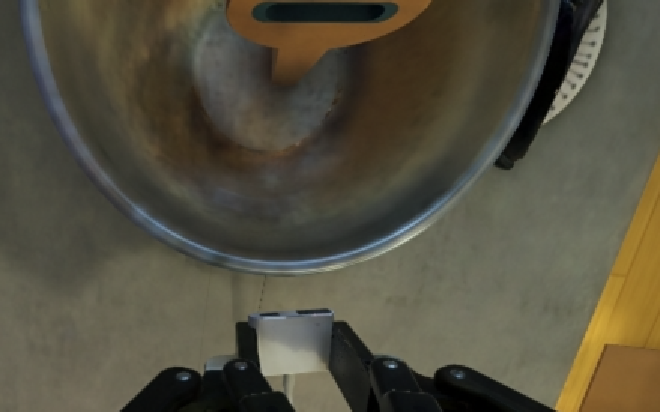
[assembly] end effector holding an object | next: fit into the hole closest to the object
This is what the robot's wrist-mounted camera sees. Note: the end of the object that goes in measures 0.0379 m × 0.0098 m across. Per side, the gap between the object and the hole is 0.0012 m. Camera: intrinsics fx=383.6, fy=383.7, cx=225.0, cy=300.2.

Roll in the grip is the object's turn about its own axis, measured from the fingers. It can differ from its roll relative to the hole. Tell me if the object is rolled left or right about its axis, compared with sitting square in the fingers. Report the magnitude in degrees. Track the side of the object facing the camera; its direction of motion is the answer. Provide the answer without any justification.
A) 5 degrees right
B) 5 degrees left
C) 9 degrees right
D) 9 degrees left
C
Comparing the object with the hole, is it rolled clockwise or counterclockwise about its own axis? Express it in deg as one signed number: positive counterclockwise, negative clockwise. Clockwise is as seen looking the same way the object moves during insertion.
-10
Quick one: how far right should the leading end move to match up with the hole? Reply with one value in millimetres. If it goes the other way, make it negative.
7
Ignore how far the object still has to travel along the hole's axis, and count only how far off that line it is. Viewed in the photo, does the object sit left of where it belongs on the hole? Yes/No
Yes
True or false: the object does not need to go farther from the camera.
True
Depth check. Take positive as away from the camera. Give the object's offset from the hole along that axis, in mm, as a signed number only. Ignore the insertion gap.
+5
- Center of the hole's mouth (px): (324, 12)
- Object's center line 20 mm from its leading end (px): (290, 356)
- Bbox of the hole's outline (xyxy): [265, 3, 385, 21]
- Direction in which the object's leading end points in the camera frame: [-0.01, -0.97, -0.24]
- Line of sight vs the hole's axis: 68 degrees
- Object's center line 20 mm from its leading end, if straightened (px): (290, 356)
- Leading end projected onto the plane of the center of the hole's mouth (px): (304, 20)
